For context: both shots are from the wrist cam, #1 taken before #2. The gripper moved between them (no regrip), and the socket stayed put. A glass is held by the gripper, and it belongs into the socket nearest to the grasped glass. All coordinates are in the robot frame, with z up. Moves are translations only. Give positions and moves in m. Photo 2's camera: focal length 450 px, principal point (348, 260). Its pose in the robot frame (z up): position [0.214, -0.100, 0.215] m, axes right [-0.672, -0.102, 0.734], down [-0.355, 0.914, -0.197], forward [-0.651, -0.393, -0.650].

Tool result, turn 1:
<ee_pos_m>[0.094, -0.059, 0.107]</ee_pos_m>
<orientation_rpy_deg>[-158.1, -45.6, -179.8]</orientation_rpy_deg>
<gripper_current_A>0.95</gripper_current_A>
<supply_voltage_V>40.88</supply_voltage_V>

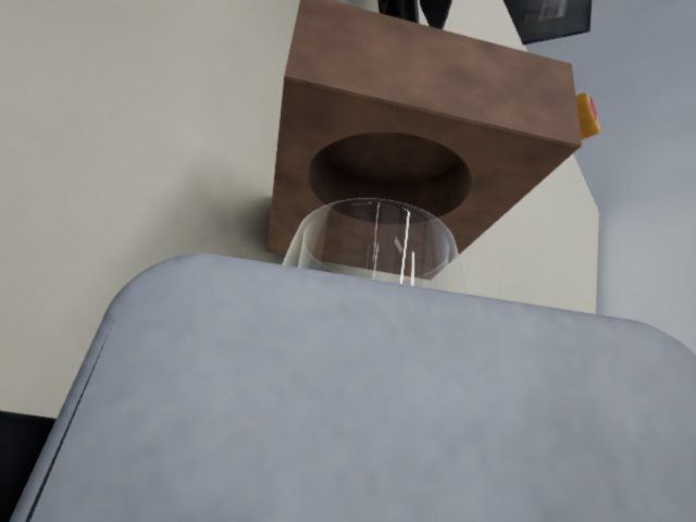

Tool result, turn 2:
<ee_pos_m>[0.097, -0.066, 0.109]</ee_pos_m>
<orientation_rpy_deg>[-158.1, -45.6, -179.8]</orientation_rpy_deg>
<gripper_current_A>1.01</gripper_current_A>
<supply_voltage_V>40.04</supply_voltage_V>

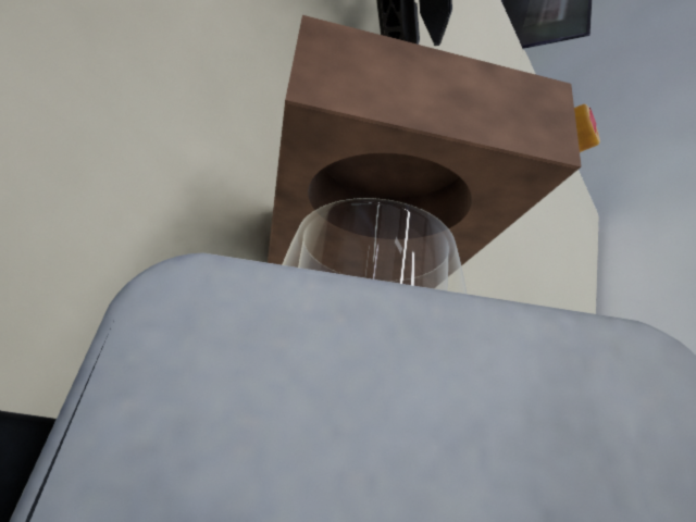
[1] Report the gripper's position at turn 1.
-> [0.094, -0.059, 0.107]
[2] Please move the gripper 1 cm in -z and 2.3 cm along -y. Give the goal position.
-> [0.097, -0.089, 0.099]
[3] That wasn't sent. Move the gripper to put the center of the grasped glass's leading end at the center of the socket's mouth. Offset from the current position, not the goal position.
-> [-0.016, -0.029, -0.008]
